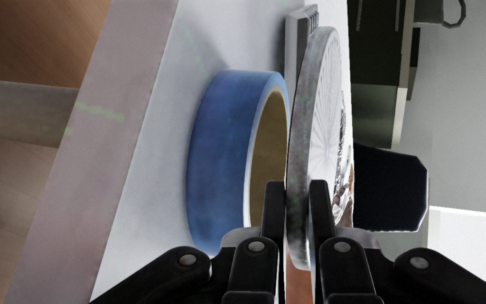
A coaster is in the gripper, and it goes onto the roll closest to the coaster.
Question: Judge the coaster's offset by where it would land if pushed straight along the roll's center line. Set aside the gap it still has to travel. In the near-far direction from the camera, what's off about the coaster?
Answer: It's too near the camera.
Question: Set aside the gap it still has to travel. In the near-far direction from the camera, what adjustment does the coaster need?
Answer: Move it farther from the camera.
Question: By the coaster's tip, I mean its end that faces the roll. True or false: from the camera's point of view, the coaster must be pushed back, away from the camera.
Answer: True
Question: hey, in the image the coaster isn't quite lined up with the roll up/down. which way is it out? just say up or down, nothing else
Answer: up
